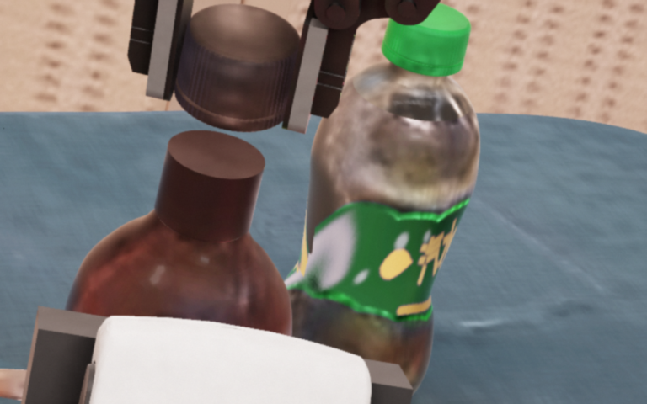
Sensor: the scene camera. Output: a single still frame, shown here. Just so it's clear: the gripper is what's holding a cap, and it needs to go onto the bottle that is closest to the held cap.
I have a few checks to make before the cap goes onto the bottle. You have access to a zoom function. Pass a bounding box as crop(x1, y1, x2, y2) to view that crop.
crop(120, 10, 330, 220)
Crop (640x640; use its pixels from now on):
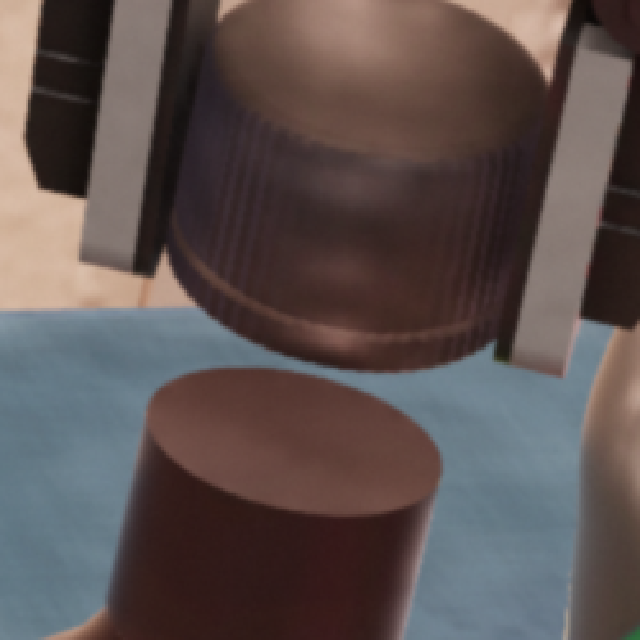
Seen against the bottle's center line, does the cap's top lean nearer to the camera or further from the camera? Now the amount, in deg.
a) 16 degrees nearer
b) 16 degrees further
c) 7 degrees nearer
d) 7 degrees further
c
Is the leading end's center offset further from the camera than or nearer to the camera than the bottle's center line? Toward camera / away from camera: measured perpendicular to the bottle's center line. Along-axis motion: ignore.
Further
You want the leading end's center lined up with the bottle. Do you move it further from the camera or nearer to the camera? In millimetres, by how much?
6.9 mm nearer
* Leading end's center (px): (340, 276)
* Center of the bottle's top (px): (294, 438)
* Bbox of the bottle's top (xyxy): [146, 366, 443, 512]
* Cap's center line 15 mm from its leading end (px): (367, 137)
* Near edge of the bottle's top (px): (279, 506)
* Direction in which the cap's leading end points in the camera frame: [-0.18, 0.81, 0.55]
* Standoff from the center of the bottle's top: 13.8 mm
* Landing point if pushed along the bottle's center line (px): (311, 408)
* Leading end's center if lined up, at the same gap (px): (324, 305)
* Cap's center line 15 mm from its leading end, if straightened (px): (373, 129)
